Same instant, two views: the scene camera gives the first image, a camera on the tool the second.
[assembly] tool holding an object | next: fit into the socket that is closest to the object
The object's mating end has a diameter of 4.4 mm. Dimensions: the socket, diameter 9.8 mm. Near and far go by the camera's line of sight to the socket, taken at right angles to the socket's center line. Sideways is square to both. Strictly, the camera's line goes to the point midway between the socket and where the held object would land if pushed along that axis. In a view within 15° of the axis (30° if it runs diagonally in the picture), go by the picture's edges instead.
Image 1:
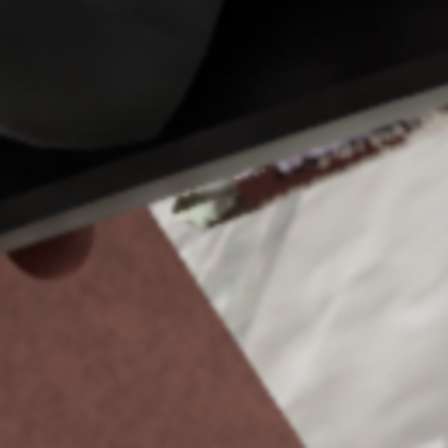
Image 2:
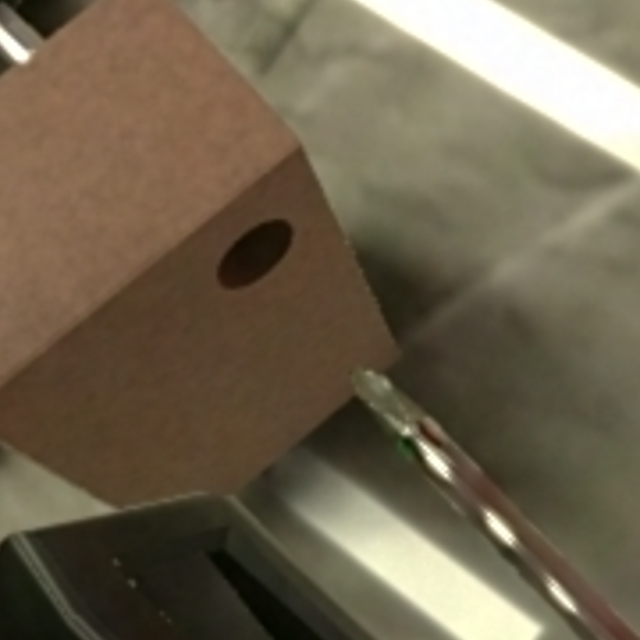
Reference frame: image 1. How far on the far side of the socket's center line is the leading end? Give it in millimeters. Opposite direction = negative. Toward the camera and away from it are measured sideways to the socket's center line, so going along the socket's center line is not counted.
1

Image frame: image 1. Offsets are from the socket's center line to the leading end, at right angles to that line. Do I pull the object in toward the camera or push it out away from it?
Pull it in toward the camera, 1 mm.
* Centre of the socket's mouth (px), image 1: (44,220)
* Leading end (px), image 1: (177,212)
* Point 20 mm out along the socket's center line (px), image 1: (189,164)
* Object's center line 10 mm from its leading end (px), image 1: (259,175)
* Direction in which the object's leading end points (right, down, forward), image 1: [-0.60, 0.10, 0.79]
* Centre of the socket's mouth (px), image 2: (255,254)
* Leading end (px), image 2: (353,369)
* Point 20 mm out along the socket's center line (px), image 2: (374,390)
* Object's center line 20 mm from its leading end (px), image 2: (481,503)
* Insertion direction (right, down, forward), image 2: [-0.64, -0.73, 0.23]
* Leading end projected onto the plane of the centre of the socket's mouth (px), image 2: (263,266)
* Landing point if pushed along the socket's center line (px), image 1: (65,252)

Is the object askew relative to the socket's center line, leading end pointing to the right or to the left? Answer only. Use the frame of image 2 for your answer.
Left

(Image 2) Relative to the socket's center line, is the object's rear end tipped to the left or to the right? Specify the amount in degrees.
Right, 2°
